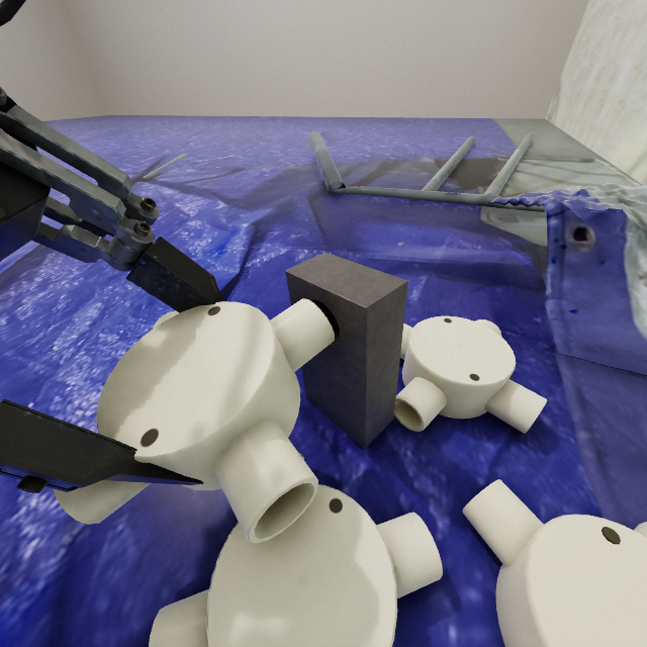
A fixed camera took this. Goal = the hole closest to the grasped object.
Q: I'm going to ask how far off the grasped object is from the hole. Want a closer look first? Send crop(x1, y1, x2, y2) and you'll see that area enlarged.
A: crop(110, 230, 430, 550)
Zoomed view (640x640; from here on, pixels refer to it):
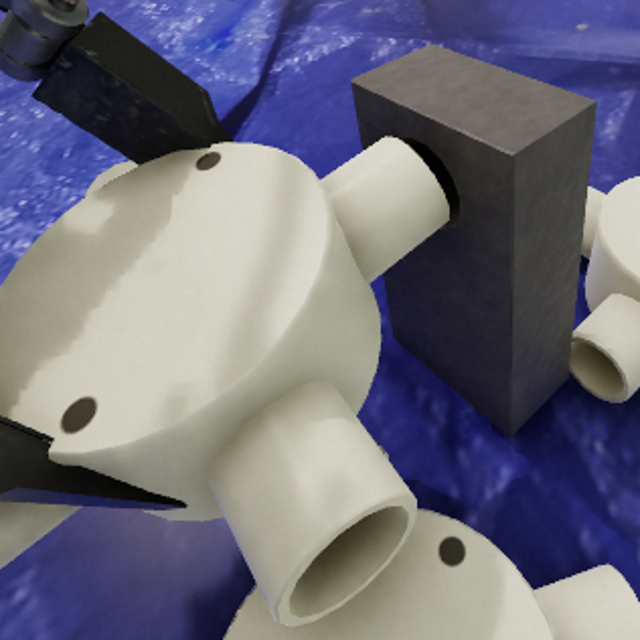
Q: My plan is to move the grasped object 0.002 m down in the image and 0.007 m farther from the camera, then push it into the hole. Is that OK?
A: Not yet. Tilt the grasped object's tail end 5° up in the image and 13° closer to the camera, pivoting on its leading end. Then make that move, and push it straight in.
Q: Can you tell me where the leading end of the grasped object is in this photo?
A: (416, 179)
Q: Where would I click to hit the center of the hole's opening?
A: (423, 184)
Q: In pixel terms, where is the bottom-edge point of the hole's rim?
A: (450, 229)
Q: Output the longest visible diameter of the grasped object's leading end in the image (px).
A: 105 px
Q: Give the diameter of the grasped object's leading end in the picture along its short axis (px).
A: 32 px
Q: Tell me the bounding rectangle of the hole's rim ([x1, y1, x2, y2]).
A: [390, 137, 459, 229]
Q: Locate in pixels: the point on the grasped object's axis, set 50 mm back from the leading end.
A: (231, 314)
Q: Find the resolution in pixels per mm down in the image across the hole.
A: 4.0
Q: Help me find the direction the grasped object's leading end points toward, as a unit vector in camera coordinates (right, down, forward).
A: [0.76, -0.57, 0.31]
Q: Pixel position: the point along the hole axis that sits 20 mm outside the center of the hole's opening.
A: (360, 223)
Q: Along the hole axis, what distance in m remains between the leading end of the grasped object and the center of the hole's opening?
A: 0.005 m
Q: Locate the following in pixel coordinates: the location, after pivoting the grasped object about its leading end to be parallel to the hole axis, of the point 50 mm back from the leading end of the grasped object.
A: (223, 295)
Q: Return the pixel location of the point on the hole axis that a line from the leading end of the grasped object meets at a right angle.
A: (408, 193)
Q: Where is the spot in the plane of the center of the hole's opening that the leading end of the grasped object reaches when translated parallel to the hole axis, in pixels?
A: (431, 170)
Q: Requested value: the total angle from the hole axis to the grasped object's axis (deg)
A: 14°
